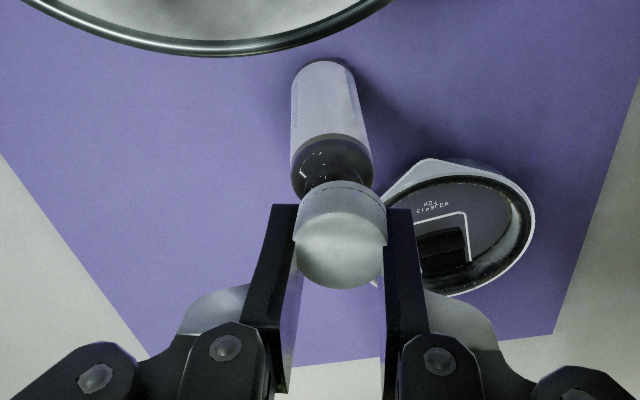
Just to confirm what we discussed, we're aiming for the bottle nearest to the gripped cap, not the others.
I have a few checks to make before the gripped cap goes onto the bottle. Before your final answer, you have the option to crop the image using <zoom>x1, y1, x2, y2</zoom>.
<zoom>270, 110, 450, 290</zoom>
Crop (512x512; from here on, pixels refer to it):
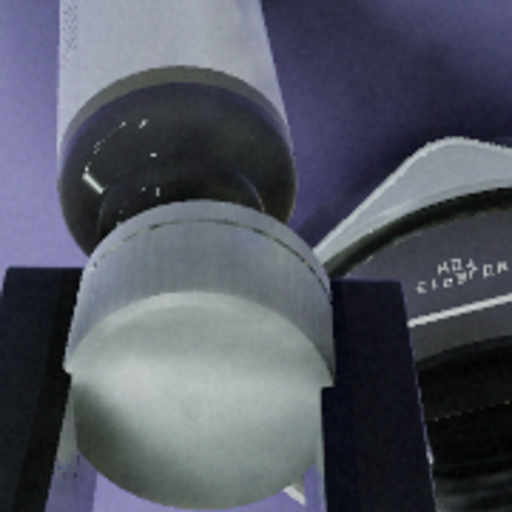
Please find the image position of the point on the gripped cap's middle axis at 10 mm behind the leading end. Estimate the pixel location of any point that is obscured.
[199, 381]
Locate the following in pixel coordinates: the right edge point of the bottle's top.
[270, 245]
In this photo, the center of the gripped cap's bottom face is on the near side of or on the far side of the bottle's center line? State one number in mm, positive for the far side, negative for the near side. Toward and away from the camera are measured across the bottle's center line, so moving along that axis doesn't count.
-4.3
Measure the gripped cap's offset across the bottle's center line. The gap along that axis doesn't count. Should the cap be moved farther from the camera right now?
Yes
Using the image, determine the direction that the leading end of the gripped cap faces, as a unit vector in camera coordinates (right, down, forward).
[0.08, -0.51, 0.86]
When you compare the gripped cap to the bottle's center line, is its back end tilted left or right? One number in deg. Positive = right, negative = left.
-6
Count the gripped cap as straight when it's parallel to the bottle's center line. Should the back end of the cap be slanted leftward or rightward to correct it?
It should be slanted rightward.
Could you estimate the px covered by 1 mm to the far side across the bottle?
8.1
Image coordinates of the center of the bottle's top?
[184, 255]
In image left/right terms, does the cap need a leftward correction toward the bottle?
Yes
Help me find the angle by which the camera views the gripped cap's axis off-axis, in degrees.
33°
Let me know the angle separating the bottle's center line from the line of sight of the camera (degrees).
40°
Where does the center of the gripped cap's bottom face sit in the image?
[204, 311]
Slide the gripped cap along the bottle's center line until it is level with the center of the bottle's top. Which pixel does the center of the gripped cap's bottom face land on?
[193, 218]
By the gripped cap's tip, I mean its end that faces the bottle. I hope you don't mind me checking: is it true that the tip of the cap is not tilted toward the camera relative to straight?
Yes
